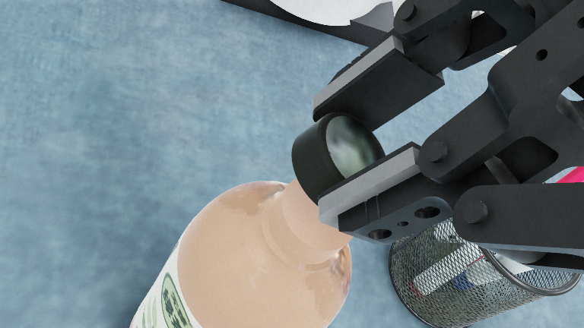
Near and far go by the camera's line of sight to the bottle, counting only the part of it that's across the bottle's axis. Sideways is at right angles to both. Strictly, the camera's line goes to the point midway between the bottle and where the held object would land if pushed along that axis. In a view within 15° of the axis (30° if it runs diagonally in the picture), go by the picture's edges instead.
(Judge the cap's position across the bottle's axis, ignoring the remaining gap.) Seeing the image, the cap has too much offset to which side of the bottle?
The left

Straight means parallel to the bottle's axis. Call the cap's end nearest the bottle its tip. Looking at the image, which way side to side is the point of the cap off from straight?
Left

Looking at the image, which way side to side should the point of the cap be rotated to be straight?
Right

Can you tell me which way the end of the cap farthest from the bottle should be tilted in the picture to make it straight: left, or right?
Left

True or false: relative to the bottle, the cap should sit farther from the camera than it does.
False
